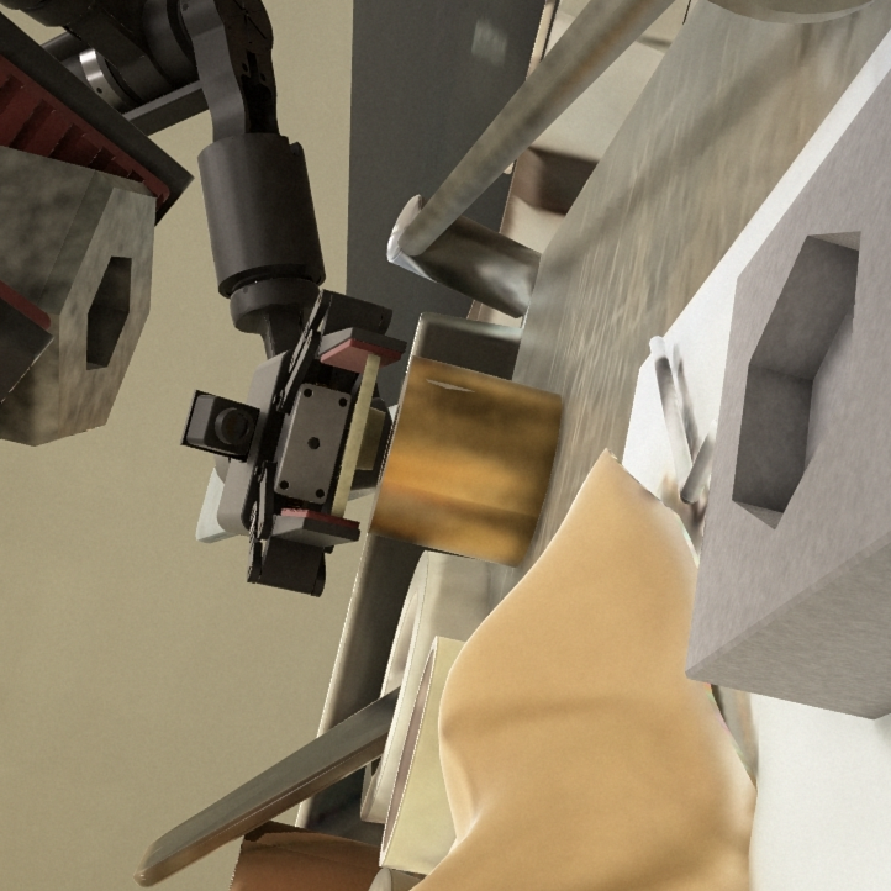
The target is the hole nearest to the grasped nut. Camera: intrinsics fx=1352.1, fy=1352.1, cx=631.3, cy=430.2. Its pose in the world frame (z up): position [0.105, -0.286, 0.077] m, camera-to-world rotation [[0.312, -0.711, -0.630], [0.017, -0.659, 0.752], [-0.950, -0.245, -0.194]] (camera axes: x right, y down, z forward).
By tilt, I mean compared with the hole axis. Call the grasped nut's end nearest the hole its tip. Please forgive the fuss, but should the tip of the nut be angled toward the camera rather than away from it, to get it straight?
No

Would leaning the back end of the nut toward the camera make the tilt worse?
No

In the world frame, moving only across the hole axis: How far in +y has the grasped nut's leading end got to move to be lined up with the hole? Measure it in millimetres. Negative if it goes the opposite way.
2.8

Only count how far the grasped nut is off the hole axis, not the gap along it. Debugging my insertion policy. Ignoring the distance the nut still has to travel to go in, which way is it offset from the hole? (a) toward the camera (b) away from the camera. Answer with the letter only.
b

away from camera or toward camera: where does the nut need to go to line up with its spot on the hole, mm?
toward camera, 6.9 mm

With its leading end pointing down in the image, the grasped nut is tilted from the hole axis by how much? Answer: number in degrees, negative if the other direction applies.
-0.7

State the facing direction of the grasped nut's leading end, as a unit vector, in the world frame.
[0.07, -0.07, -0.99]

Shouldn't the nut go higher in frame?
Yes
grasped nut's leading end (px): [109, 313]
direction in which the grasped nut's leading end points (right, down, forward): [0.97, 0.24, 0.09]
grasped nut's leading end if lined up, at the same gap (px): [126, 193]
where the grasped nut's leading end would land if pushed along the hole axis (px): [747, 476]
